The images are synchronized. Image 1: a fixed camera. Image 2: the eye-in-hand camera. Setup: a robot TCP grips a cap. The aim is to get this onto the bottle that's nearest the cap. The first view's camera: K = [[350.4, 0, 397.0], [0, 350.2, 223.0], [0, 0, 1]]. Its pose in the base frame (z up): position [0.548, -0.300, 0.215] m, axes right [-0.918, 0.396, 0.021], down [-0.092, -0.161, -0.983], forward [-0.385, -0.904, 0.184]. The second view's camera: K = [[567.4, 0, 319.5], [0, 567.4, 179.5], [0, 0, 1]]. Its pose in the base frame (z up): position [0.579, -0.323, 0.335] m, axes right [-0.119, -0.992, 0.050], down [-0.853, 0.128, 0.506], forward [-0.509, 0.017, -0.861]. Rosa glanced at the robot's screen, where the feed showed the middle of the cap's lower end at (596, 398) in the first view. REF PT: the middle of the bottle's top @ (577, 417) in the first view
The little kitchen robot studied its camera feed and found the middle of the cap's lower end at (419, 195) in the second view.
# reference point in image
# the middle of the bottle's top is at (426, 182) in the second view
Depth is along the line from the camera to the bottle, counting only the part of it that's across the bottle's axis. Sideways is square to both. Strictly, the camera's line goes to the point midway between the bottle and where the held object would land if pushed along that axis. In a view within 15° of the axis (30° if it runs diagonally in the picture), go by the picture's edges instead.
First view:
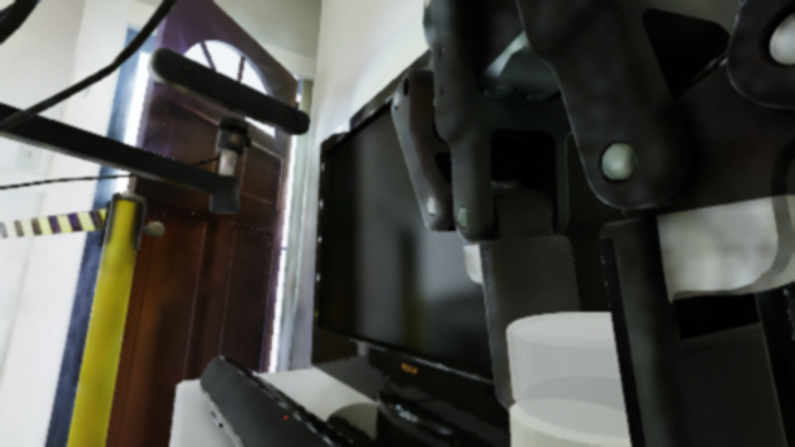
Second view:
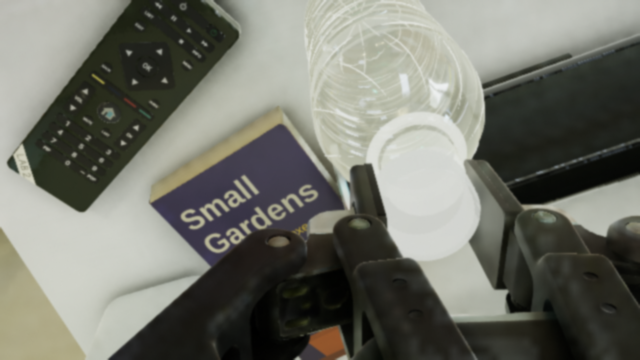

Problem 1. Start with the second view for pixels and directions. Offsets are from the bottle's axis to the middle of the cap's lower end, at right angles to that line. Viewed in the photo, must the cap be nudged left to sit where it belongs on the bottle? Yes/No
No
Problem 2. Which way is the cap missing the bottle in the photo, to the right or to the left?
It's missing it to the left.
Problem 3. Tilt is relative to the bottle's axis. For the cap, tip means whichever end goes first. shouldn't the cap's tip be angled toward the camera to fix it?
yes
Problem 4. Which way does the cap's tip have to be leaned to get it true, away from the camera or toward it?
Toward
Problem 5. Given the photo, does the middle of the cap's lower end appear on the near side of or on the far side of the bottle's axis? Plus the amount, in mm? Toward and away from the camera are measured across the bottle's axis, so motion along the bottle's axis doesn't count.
1.0 mm to the far side
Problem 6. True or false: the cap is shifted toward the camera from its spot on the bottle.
False
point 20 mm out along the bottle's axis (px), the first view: (570, 306)
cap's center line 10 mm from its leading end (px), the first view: (588, 342)
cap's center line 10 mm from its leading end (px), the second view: (426, 211)
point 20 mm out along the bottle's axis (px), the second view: (442, 220)
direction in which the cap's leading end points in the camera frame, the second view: [-0.02, -0.40, 0.92]
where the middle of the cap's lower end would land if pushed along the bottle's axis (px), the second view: (417, 189)
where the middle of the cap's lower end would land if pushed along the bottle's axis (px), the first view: (598, 421)
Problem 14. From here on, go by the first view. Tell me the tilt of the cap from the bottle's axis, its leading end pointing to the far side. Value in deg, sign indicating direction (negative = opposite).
6.2
